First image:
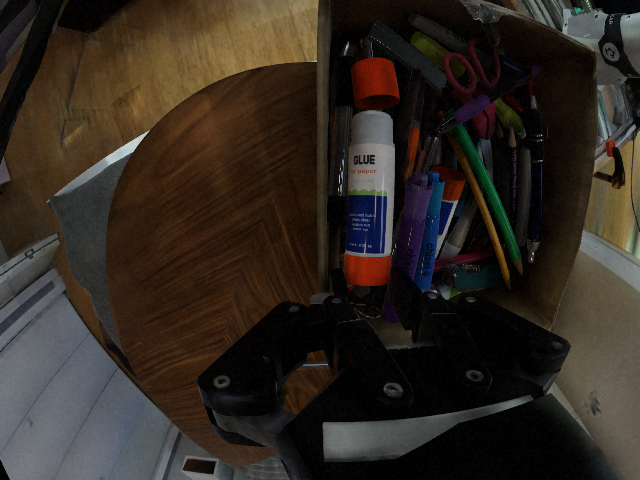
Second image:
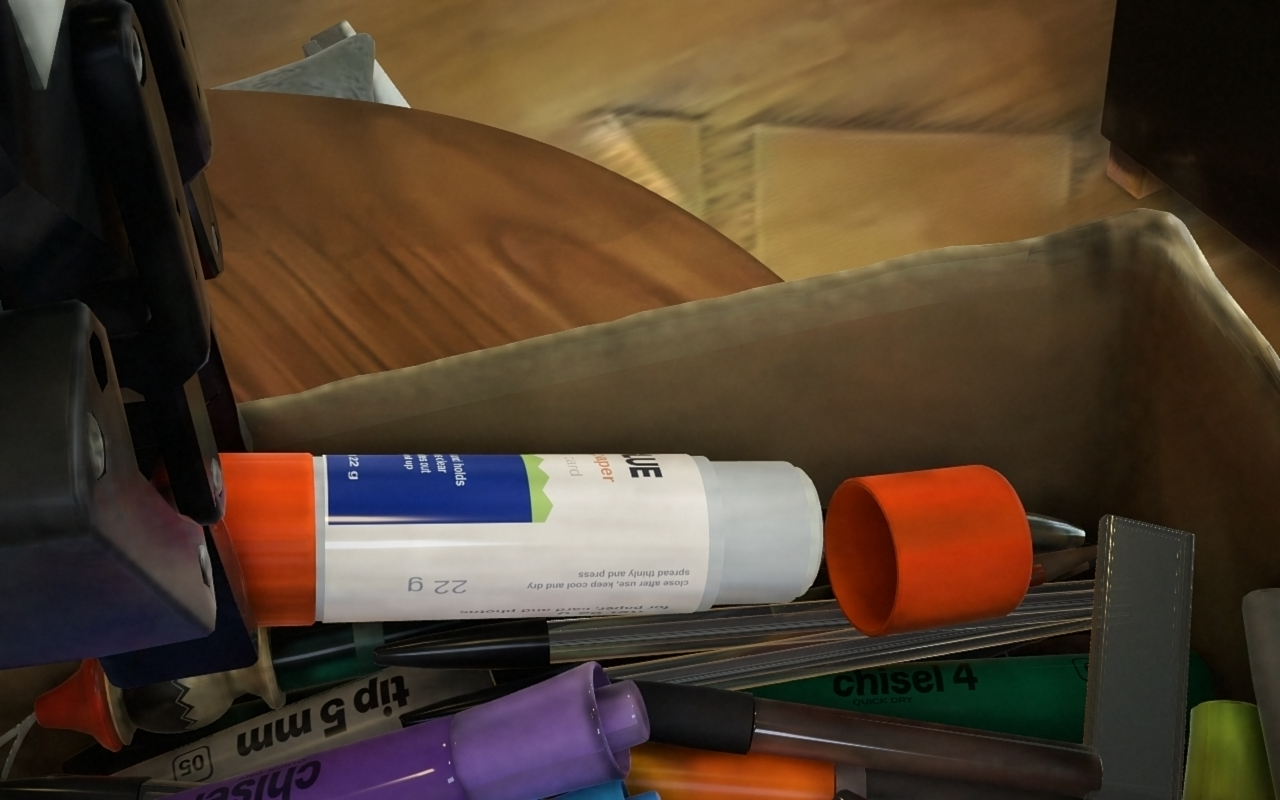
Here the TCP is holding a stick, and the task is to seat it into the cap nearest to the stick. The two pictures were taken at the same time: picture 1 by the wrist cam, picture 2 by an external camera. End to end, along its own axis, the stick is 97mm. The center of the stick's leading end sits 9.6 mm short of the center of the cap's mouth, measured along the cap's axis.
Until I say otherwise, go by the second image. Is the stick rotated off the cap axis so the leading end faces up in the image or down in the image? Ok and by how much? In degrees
Down, 6 degrees

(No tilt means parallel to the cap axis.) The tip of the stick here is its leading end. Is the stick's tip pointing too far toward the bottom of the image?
Yes

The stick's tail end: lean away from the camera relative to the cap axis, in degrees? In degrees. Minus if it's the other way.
4

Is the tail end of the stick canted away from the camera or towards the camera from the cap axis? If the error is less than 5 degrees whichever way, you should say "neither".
neither

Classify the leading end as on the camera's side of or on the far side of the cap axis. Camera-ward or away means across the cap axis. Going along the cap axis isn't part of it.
Far side
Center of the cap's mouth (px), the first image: [377, 102]
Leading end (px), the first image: [372, 116]
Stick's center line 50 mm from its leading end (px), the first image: [372, 200]
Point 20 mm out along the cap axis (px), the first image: [382, 133]
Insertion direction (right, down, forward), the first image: [-0.10, -0.99, -0.09]
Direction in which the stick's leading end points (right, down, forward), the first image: [0.02, -1.00, -0.08]
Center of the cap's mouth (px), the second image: [860, 557]
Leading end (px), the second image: [801, 531]
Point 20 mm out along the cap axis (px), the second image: [751, 570]
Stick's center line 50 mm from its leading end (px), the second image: [507, 531]
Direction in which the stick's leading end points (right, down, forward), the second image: [0.96, 0.02, 0.26]
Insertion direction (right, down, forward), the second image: [0.94, -0.07, 0.33]
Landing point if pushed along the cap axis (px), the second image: [852, 526]
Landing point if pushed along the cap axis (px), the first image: [369, 101]

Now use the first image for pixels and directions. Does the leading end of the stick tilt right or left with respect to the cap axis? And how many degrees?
Right, 7 degrees

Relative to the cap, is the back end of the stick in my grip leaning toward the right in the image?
No
